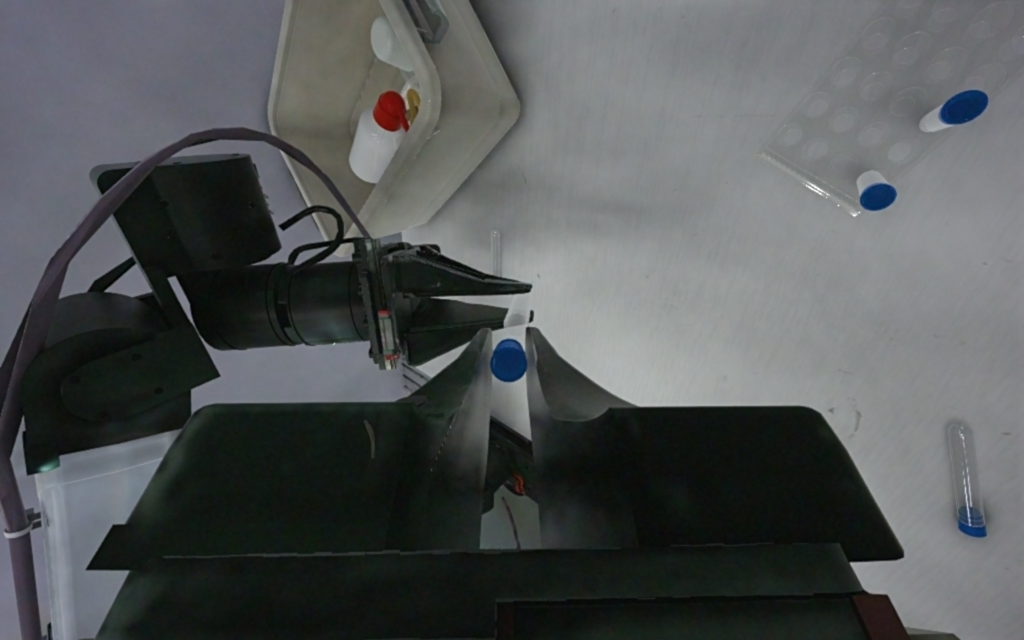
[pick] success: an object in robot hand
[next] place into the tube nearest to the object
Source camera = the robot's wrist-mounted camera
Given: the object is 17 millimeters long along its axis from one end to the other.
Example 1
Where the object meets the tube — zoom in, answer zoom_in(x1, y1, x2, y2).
zoom_in(460, 300, 560, 400)
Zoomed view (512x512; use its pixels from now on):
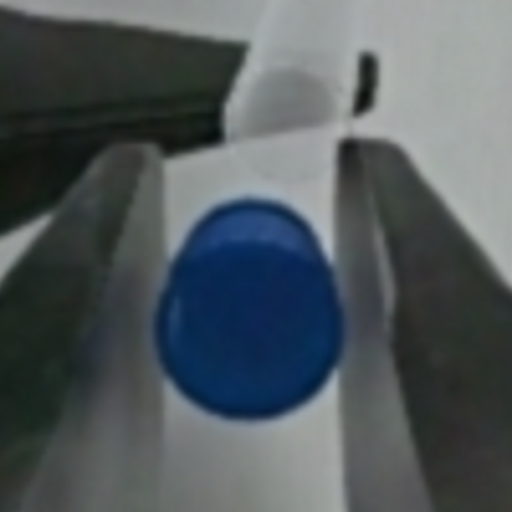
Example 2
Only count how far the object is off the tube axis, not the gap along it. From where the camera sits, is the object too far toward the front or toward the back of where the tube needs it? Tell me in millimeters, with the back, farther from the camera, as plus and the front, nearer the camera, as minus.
+0.9 mm
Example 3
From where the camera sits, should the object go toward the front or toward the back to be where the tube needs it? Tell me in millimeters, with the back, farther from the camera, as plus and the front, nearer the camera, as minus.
-0.9 mm
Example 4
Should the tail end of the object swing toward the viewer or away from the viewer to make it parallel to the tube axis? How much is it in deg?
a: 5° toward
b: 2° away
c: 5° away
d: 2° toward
c
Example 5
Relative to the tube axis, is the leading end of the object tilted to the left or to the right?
Left
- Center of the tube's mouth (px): (287, 122)
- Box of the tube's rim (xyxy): [228, 64, 347, 180]
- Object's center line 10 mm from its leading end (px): (250, 301)
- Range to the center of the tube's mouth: 17.3 cm
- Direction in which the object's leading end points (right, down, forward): [0.01, -0.20, 0.98]
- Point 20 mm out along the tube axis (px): (270, 188)
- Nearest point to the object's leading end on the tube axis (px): (254, 250)
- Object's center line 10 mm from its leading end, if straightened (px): (239, 310)
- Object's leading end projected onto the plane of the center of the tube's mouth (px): (286, 132)
